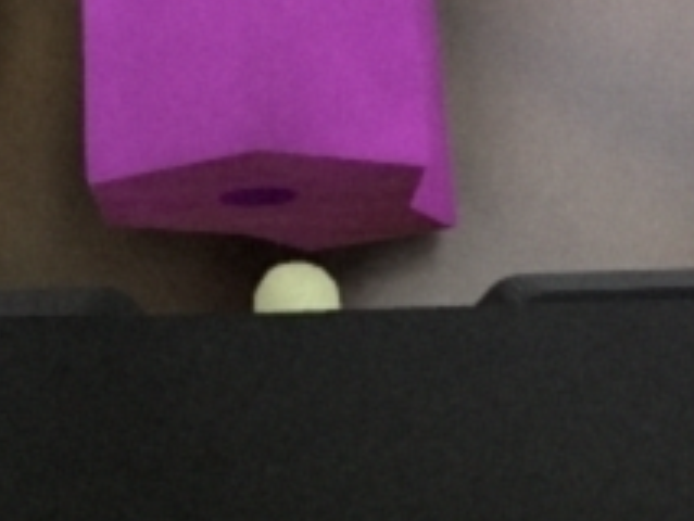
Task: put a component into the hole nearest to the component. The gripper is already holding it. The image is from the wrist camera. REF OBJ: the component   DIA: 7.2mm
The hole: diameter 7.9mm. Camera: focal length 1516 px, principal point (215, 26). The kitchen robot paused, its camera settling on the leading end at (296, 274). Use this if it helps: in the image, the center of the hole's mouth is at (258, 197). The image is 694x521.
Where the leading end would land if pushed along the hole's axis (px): (289, 173)
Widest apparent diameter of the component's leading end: 76 px
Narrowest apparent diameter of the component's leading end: 39 px
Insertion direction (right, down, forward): [-0.05, -0.94, 0.34]
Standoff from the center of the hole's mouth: 9 mm
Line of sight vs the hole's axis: 77 degrees

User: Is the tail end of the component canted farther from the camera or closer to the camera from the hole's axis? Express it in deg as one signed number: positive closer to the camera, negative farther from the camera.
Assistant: 21

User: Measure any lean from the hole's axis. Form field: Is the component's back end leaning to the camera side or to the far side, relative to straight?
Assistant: The back end leans 21° to the camera side.

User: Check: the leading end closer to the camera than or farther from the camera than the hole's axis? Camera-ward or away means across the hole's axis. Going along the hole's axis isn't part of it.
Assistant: Closer

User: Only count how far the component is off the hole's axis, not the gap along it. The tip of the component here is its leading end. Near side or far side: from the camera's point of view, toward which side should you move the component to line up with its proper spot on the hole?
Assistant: Far side
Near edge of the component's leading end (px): (295, 253)
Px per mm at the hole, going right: 10.4
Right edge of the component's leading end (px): (334, 272)
